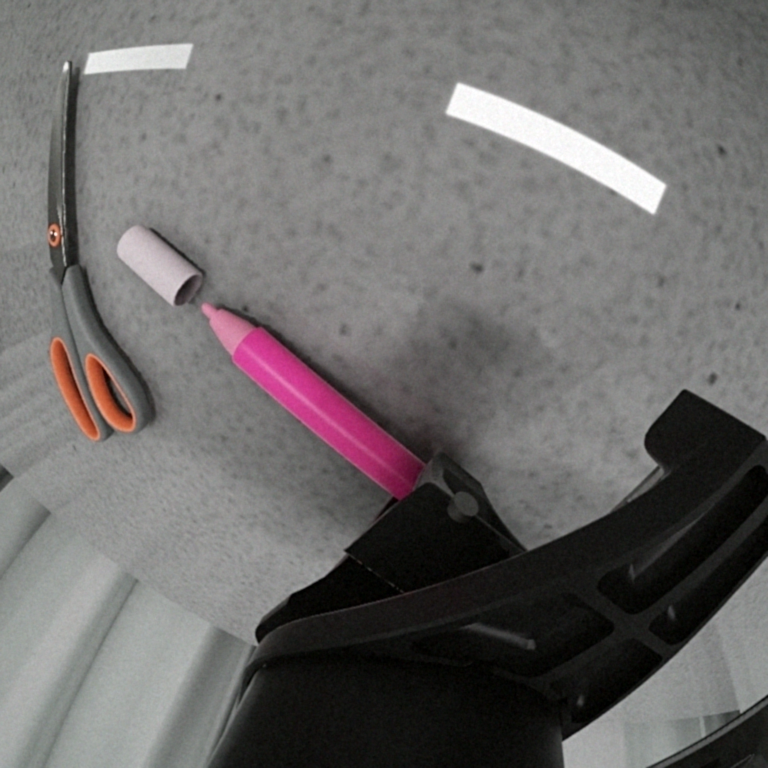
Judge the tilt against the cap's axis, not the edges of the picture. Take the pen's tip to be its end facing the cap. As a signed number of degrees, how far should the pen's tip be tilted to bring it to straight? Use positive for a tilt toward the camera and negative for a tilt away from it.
+4°

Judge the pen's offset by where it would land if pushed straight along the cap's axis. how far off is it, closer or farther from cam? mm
closer, 2 mm

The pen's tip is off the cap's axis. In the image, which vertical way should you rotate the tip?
Down

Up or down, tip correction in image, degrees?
Down 2°
